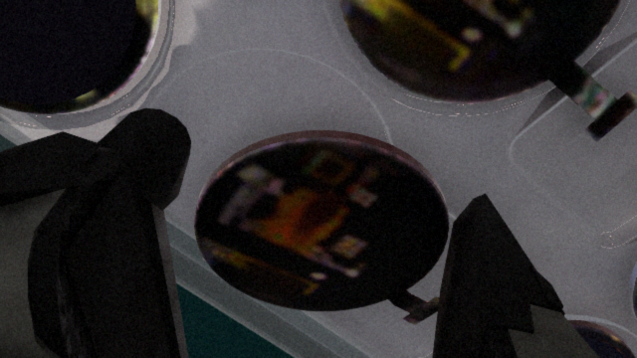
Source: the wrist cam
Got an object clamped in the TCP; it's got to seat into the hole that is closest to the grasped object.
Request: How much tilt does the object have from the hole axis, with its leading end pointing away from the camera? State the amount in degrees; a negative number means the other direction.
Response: -11

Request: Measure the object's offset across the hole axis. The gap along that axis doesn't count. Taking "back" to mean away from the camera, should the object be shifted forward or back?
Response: forward

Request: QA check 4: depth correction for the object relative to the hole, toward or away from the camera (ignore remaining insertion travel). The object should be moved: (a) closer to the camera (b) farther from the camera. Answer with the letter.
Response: a

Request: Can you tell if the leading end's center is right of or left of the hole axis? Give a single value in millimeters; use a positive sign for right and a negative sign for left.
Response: 11.2

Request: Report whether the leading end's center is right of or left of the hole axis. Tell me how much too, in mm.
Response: 11.2 mm right

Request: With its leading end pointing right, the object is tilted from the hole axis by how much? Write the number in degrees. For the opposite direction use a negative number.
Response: -1

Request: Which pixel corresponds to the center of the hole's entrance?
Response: [265, 176]

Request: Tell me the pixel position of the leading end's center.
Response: [321, 226]

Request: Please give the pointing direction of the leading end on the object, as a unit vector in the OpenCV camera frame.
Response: [0.01, -0.68, 0.74]

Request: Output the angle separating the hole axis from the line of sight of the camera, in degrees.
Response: 31

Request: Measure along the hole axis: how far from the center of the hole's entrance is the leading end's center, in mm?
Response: 6.6 mm

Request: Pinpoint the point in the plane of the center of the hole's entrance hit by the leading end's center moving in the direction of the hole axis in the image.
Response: [321, 206]

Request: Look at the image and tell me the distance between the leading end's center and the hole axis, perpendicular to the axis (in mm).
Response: 12.5
